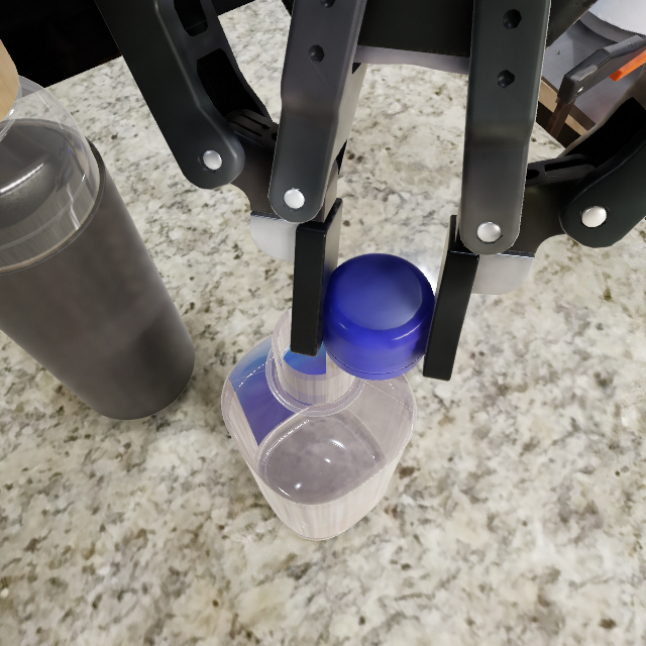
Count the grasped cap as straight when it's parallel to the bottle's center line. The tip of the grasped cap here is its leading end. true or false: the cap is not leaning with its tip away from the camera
true
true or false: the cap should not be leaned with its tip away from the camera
false
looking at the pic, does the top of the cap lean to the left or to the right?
left
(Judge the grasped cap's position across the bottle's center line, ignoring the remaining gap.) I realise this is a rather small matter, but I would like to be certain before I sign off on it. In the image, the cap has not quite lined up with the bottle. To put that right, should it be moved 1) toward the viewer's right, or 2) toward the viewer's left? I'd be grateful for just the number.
2
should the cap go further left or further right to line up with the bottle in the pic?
further left
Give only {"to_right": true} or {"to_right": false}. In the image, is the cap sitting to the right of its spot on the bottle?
{"to_right": true}
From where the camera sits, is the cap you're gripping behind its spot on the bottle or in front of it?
Behind
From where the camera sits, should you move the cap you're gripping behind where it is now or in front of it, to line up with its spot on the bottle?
In front
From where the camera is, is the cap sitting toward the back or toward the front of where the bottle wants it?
back
